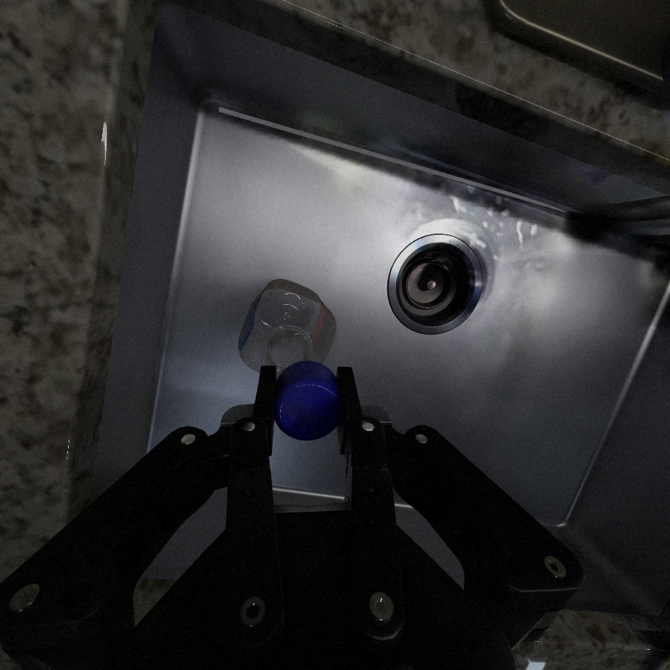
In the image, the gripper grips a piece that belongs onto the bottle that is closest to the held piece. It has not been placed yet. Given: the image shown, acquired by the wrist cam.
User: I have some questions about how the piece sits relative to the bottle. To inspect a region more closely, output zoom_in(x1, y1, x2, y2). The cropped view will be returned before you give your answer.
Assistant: zoom_in(210, 300, 360, 450)
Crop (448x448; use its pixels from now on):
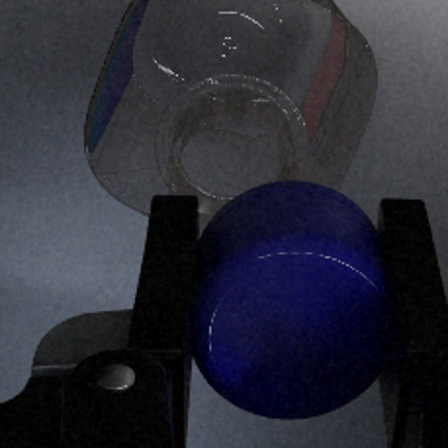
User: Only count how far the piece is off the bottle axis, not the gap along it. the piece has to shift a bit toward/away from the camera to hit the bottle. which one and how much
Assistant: toward, 7.1 mm
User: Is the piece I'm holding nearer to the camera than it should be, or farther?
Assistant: It's farther than it should be.
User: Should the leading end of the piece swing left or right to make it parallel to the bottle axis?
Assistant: left
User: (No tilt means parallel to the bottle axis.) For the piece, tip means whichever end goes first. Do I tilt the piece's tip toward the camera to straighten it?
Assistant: No.
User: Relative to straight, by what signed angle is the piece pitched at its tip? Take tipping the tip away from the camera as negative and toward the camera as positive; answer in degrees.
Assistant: +4.2°
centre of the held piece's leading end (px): (289, 267)
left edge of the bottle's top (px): (166, 181)
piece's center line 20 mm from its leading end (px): (294, 330)
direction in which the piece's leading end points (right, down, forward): [-0.11, -0.30, 0.95]
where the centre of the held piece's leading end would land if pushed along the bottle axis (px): (280, 207)
